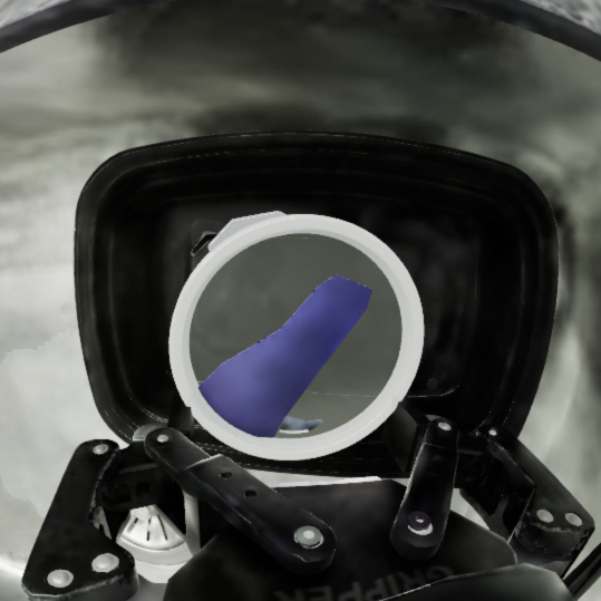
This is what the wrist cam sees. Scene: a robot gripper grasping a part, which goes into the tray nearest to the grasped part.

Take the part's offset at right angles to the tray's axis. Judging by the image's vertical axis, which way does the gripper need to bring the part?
Up
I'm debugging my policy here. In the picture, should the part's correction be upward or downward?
Upward
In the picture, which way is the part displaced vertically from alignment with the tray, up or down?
Down
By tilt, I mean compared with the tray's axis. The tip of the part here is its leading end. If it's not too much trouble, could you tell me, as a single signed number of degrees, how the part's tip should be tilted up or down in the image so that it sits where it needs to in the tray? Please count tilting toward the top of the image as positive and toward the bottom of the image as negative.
-4.1°
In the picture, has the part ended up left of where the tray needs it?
Yes
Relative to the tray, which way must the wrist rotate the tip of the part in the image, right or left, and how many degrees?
Right, 12.3 degrees
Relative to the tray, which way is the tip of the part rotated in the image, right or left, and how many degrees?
Left, 12.3 degrees
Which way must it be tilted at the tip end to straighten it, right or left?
right
